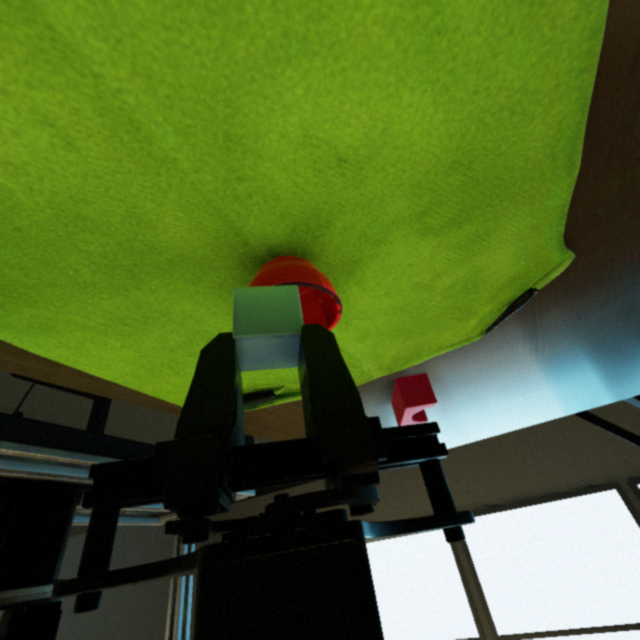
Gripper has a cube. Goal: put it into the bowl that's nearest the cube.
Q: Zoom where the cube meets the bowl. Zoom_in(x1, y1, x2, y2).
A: zoom_in(80, 110, 410, 440)
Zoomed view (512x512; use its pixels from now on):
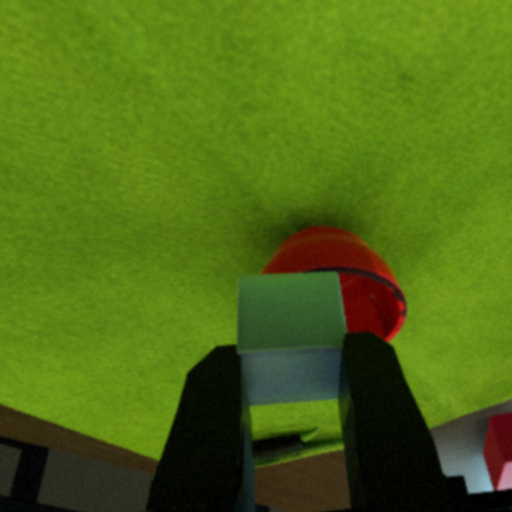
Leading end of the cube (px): [289, 302]
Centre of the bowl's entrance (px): [329, 322]
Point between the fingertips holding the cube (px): [293, 359]
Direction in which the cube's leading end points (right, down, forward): [-0.15, -0.78, 0.60]
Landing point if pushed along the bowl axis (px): [288, 286]
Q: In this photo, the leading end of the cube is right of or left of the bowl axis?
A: Left
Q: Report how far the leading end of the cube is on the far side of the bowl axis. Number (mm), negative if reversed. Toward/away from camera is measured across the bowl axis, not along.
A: -18
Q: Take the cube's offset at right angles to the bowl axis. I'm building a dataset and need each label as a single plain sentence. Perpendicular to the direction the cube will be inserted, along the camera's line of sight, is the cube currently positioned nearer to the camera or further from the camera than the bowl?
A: It is positioned nearer to the camera.
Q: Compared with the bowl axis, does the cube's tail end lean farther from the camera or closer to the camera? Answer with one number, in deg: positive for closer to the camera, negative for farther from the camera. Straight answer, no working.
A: 2
